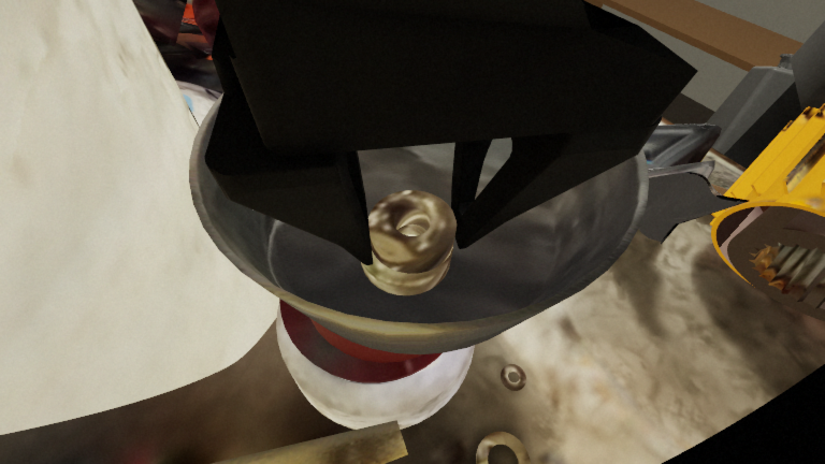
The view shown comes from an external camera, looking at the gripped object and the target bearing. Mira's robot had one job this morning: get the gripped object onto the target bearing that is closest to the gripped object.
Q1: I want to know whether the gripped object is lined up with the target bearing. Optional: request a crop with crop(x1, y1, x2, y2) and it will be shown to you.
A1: crop(310, 160, 520, 370)
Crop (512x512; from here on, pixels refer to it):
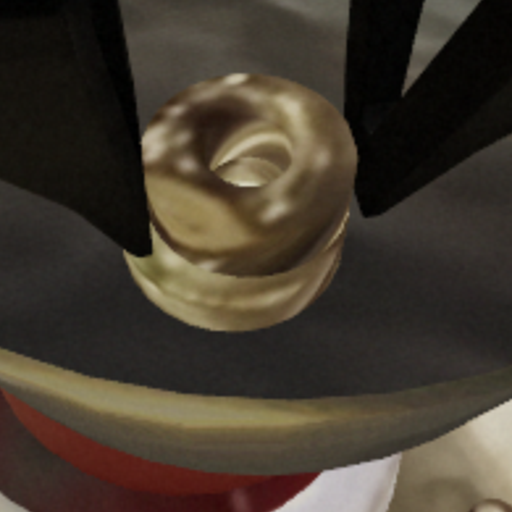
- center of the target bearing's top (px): [233, 199]
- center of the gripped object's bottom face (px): [247, 189]
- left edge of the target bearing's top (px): [116, 198]
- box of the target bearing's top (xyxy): [116, 111, 349, 303]
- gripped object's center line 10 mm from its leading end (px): [249, 150]
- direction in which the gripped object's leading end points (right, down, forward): [-0.02, 0.62, 0.78]
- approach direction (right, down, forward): [-0.02, 0.59, 0.81]
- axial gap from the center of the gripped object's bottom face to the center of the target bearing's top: 0.0057 m
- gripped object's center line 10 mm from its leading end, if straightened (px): [248, 152]
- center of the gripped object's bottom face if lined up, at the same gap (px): [233, 180]
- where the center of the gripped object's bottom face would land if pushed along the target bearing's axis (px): [247, 208]
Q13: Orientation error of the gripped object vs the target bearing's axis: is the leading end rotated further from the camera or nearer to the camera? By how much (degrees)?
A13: 2.4° nearer
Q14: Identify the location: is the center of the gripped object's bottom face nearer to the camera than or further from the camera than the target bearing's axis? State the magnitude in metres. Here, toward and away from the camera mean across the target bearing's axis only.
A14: 0.0018 m nearer
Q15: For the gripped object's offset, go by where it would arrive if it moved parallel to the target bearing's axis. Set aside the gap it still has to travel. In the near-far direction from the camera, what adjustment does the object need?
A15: Move it farther from the camera.
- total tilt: 2.4°
